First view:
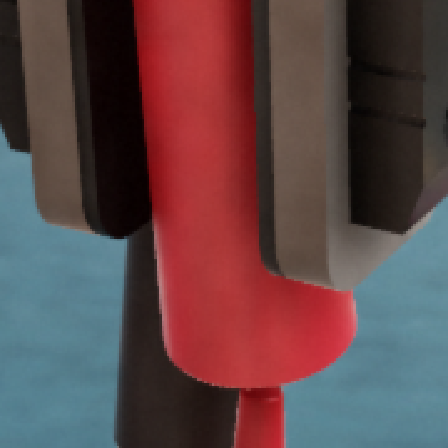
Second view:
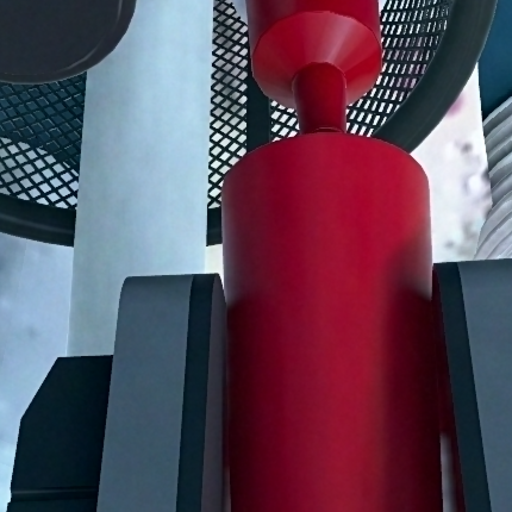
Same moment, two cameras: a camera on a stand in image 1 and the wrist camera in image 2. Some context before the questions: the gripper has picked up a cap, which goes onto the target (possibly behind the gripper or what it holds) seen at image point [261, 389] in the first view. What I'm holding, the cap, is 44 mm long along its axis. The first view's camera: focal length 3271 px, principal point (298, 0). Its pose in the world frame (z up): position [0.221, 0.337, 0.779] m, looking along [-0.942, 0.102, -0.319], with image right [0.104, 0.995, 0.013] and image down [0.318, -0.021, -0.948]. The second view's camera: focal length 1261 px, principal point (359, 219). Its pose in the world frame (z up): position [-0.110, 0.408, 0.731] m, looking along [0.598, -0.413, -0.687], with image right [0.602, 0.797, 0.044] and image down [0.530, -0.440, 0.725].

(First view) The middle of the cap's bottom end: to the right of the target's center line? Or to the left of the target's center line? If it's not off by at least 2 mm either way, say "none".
none

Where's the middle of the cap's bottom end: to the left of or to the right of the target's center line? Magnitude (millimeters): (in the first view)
0 mm

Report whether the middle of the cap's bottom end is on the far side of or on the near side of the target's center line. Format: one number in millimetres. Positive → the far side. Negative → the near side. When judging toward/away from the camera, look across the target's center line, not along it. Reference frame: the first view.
0

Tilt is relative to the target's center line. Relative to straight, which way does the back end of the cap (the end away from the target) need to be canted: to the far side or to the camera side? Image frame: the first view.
Far side
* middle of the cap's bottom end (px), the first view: (260, 333)
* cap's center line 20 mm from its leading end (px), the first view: (238, 145)
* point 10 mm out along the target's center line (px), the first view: (262, 288)
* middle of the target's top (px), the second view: (323, 143)
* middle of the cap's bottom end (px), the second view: (325, 191)
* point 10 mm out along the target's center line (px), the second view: (326, 227)
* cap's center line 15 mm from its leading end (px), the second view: (331, 351)
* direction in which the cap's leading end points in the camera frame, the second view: [-0.04, -0.85, 0.52]
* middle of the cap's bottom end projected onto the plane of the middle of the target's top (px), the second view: (323, 145)
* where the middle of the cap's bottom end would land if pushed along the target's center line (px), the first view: (260, 390)
